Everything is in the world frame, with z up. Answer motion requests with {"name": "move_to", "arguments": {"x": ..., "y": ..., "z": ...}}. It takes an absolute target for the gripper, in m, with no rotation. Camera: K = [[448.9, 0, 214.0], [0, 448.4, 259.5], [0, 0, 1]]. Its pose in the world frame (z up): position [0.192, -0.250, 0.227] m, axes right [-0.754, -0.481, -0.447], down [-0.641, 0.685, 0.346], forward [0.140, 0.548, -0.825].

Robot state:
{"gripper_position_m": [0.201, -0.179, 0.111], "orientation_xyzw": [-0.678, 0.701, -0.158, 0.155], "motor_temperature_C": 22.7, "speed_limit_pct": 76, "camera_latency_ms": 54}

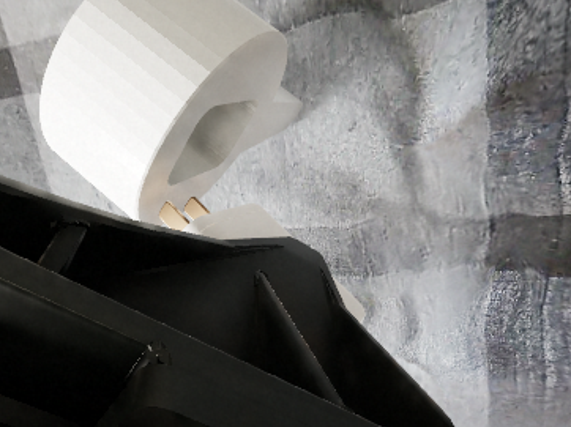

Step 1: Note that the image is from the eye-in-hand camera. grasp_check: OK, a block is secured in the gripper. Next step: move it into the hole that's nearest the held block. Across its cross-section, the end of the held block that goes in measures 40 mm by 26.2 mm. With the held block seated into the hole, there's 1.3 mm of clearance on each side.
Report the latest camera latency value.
54 ms
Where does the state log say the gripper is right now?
[0.201, -0.179, 0.111]
